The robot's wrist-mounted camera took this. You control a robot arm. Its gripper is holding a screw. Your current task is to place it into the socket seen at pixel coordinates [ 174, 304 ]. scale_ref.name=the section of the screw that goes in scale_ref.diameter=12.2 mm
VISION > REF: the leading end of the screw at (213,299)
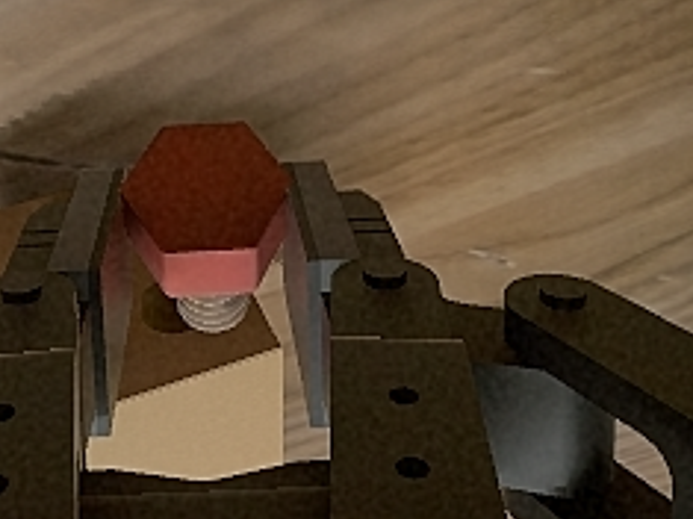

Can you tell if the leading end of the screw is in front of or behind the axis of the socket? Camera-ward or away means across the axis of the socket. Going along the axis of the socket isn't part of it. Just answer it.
in front
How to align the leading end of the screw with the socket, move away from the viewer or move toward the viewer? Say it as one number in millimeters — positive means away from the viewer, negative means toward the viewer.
11.3
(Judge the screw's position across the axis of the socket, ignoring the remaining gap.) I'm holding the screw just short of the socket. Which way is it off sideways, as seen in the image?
Right.
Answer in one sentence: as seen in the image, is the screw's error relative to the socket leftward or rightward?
Its error is rightward.
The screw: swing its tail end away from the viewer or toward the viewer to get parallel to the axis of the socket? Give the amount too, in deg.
away, 14 degrees
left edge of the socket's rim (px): (138,307)
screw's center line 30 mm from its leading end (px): (207,198)
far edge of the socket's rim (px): (173,277)
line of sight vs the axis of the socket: 42 degrees
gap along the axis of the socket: 12.9 mm
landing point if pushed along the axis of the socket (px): (215,352)
